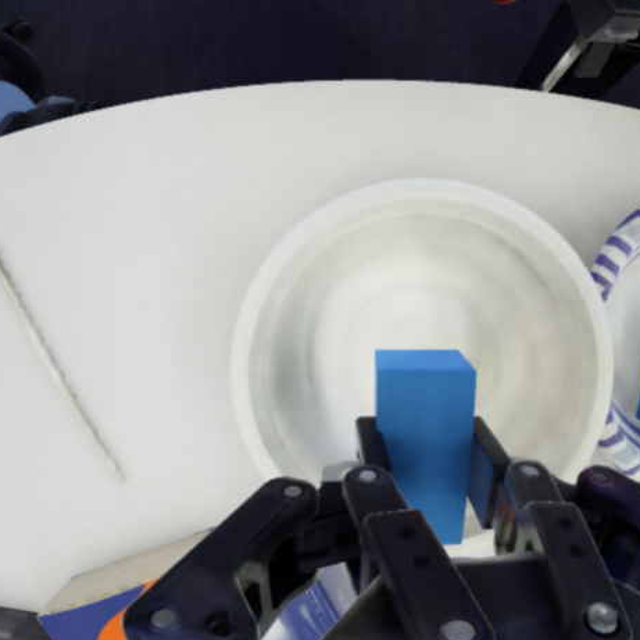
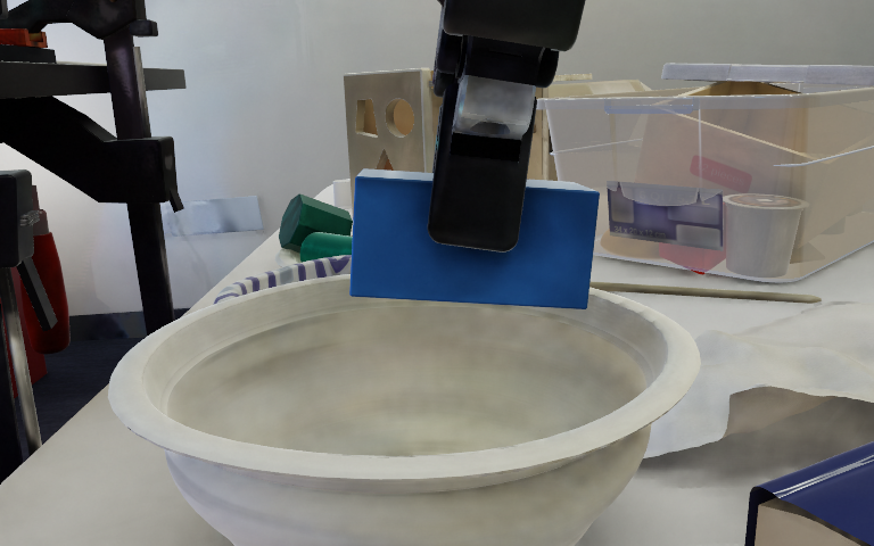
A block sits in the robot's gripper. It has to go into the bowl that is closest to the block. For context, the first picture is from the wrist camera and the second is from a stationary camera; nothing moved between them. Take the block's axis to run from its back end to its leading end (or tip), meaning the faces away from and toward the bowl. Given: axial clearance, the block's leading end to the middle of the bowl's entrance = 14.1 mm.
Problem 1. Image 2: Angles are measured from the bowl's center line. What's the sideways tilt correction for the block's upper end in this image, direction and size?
Left, 6°
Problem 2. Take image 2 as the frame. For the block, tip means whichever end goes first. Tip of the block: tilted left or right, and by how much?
Left by 6°
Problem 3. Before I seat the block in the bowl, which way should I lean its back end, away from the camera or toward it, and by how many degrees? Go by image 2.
Toward the camera, by 3 degrees.
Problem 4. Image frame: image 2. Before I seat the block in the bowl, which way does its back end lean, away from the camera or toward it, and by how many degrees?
Away from the camera, by 3 degrees.
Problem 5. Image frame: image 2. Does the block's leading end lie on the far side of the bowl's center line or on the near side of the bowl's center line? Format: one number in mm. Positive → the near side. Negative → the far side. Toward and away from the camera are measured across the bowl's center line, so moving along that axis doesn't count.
4.5
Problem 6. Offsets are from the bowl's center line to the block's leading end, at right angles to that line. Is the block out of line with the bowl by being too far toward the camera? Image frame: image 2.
Yes
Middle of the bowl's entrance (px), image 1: [426, 379]
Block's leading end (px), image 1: [415, 430]
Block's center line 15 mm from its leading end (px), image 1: [419, 446]
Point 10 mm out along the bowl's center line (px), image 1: [428, 384]
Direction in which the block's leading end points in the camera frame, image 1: [0.09, -0.32, 0.94]
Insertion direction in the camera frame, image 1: [0.14, -0.21, 0.97]
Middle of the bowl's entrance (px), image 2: [407, 337]
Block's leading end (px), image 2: [465, 290]
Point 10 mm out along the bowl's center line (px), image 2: [405, 303]
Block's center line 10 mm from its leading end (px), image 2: [467, 254]
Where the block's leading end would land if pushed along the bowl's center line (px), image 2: [466, 340]
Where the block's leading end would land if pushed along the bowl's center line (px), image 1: [413, 421]
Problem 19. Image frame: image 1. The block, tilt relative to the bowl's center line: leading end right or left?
Left
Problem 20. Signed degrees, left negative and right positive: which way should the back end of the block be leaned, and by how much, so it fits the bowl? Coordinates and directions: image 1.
-3°
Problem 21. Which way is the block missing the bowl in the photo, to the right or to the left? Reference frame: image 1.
It's missing it to the left.
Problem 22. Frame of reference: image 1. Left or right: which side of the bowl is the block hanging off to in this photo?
left
